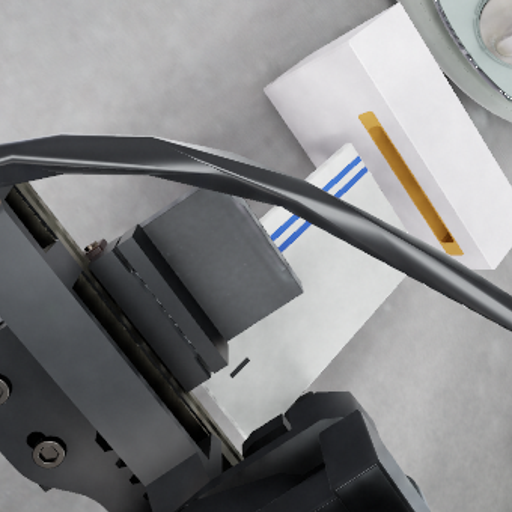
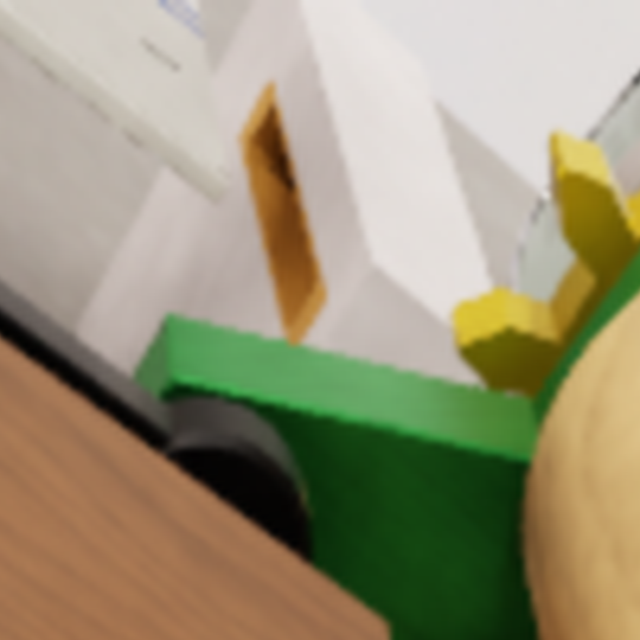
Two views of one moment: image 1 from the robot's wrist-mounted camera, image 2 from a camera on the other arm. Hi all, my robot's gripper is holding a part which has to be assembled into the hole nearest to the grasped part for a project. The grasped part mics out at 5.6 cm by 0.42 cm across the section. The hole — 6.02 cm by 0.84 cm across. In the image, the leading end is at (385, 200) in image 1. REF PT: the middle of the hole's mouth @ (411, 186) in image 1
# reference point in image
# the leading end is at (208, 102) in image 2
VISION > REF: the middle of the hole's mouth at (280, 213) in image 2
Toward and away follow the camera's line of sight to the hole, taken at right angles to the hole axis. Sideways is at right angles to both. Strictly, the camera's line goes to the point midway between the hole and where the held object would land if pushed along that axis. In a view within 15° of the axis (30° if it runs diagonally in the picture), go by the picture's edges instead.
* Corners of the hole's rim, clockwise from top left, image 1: (367, 128), (379, 124), (455, 242), (441, 243)
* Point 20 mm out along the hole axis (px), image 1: (383, 215)
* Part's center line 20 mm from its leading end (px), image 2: (109, 22)
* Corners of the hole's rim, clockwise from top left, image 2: (273, 100), (319, 282), (288, 332), (245, 150)
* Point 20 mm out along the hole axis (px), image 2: (187, 136)
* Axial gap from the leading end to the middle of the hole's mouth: 17.8 mm
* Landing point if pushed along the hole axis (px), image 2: (291, 171)
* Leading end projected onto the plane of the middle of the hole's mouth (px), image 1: (411, 174)
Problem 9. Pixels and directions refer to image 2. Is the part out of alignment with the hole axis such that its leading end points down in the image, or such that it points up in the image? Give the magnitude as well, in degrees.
Up, 1.0°
